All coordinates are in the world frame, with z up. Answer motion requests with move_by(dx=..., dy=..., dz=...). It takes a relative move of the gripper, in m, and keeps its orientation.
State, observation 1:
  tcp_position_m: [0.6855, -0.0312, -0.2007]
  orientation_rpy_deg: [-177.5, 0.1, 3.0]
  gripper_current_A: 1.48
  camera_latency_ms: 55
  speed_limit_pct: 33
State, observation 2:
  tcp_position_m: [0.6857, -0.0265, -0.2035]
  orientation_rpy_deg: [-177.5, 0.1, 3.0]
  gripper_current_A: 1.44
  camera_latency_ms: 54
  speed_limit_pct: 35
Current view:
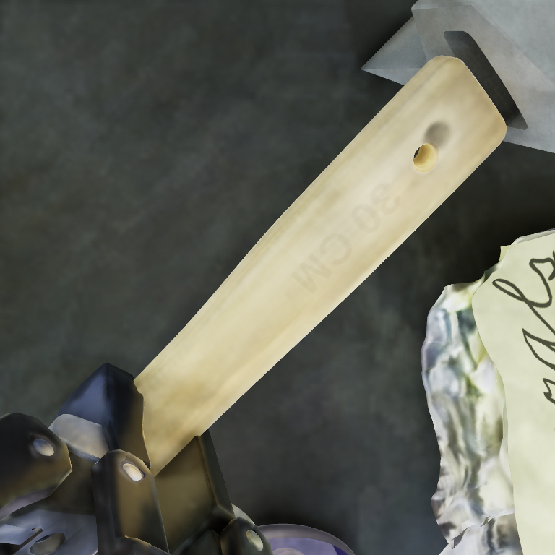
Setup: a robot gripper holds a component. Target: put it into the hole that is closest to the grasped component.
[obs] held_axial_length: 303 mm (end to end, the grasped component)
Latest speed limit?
35%
